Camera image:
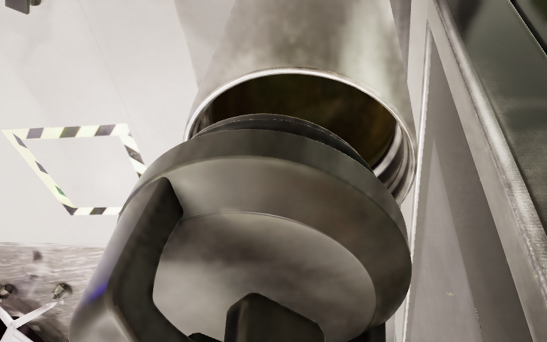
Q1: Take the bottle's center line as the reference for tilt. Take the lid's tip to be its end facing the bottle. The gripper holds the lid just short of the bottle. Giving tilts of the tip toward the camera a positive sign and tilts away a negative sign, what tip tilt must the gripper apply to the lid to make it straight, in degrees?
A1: +6°

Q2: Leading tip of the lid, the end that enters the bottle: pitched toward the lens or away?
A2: Away

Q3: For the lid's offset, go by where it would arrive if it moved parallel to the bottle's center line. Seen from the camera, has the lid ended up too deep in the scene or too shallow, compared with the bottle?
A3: Too deep

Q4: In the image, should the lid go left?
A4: No

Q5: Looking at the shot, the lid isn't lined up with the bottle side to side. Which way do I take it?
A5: Right

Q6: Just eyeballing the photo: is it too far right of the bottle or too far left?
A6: It's too far left.
